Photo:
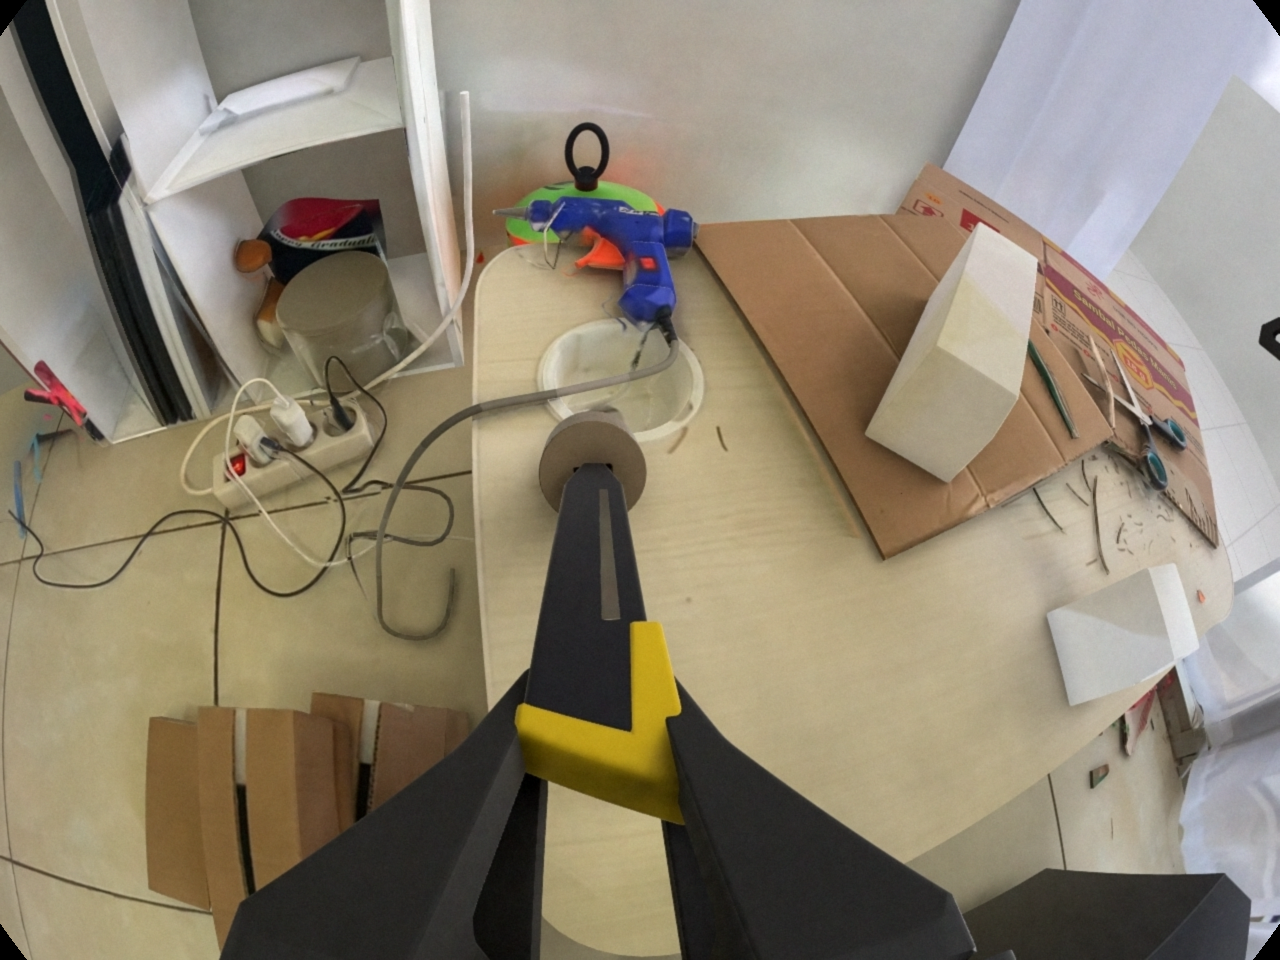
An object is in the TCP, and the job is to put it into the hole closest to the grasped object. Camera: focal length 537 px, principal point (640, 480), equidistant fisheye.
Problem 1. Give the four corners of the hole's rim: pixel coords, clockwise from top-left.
(570, 467), (612, 462), (614, 481), (573, 486)

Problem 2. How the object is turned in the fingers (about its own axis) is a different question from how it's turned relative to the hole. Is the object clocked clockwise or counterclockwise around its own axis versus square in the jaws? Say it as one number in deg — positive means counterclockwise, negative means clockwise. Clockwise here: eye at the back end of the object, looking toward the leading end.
-3

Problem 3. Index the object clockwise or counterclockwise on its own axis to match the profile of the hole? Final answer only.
counterclockwise

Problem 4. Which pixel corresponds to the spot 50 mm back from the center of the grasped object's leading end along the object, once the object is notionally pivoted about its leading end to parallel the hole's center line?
(597, 512)

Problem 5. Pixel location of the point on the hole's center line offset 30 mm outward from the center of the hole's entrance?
(594, 500)

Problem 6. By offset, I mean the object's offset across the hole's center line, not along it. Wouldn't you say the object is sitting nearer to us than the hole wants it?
Yes

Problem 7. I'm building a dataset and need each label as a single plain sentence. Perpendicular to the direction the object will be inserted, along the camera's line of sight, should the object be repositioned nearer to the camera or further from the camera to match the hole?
It should be repositioned further from the camera.

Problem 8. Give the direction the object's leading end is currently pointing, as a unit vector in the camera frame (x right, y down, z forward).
[-0.08, -0.37, 0.92]

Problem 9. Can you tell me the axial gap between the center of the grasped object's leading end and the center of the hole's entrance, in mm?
1 mm

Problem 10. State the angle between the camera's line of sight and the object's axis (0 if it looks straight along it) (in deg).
21 degrees

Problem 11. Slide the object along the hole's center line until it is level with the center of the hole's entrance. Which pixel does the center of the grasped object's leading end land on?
(593, 465)

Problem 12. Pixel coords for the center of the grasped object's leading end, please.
(593, 466)

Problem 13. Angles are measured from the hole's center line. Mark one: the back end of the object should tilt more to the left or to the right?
right

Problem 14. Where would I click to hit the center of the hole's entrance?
(592, 474)

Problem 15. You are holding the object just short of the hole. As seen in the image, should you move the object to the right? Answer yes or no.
No

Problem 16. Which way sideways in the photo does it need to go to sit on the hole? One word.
left

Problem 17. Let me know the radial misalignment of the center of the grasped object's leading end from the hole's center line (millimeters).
4 mm
